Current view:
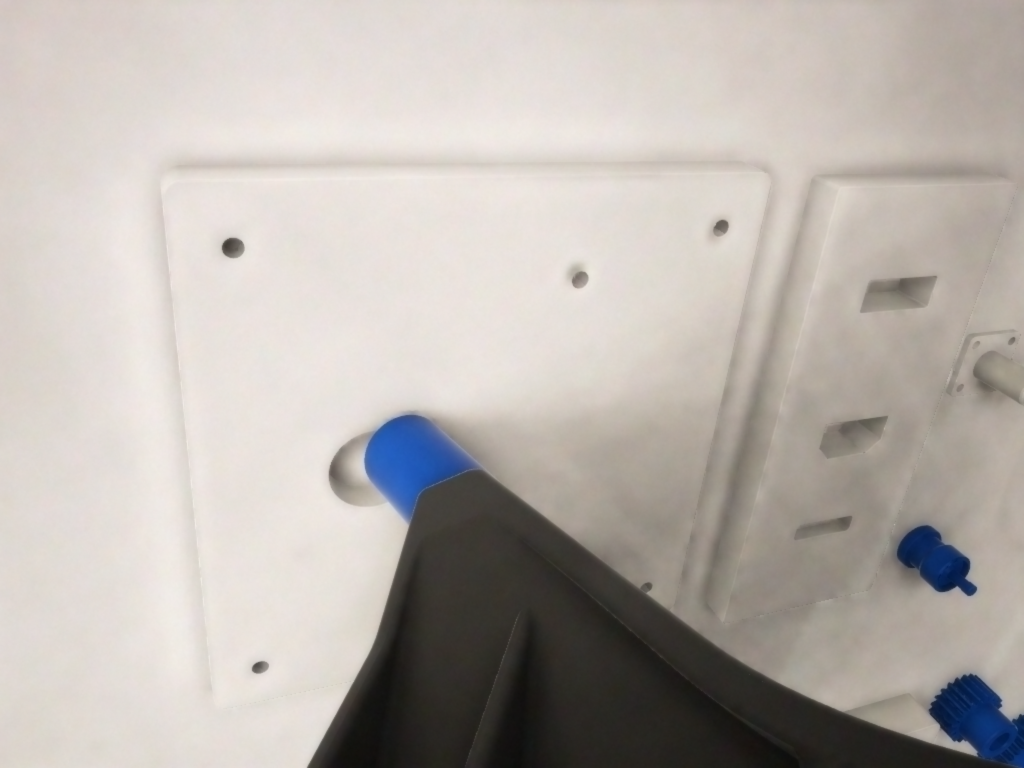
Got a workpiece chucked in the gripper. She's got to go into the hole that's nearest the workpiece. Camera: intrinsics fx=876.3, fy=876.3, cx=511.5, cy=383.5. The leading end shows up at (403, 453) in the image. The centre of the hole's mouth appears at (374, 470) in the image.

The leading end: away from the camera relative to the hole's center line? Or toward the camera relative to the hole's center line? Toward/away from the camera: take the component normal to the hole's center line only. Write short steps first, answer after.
Leading end at (403, 453), hole at (374, 470)
Gap along the axis ≈ 2.4 mm
Pushed straight in, it lands at (400, 446)
Its miss has a component of 10.6 px toward the camera
Scale that way ≈ 4.27 px/mm
Offset = 10.6 / 4.27 = 2.5 mm
=> toward
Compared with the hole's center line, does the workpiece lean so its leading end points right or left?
left
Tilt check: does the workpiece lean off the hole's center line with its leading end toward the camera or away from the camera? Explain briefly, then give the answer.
Leading end at (403, 453)
10 mm back along its center line: (425, 475)
If it were straight, that would be at (418, 483)
The difference has a component of 3.3 px toward the camera
At about 4.43 px/mm, that's 3.3 / 4.43 = 0.7 mm
Its back end leans asin(0.7 / 10) = 4° that way, so its leading end points away from the camera
=> away
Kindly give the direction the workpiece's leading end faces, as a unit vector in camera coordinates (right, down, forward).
[-0.49, -0.33, 0.81]
